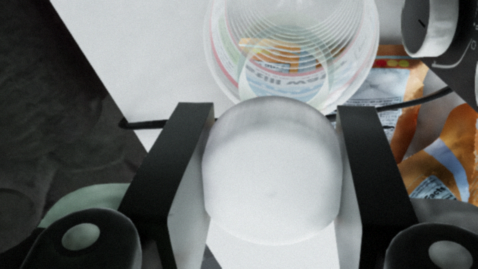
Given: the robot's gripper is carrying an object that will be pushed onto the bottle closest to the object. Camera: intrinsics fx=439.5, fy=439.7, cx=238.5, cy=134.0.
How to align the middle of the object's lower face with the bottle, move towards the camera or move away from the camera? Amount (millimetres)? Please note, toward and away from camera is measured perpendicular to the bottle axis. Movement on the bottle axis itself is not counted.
0.4 mm towards

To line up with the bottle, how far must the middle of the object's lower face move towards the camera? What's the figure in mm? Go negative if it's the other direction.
+0.4
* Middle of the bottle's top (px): [284, 74]
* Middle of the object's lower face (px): [272, 158]
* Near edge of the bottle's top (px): [291, 25]
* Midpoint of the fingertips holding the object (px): [274, 142]
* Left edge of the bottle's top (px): [236, 68]
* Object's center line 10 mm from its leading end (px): [270, 188]
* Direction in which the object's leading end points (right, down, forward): [0.10, -0.49, 0.87]
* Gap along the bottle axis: 45.4 mm
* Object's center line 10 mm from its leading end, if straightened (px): [268, 187]
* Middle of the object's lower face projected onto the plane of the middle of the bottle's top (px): [283, 75]
